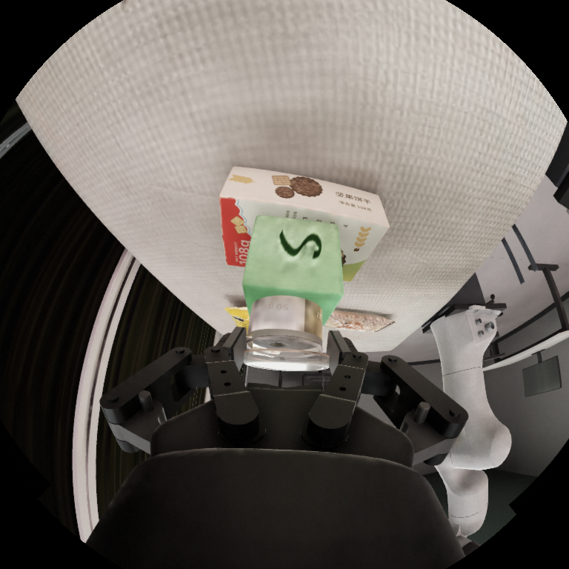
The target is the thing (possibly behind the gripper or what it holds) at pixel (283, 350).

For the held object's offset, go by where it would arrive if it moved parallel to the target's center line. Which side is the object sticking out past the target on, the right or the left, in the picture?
right
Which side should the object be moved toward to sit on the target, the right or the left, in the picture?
left
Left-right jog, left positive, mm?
2.7 mm
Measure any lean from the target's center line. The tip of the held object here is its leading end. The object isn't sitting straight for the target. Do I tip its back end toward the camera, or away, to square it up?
Toward
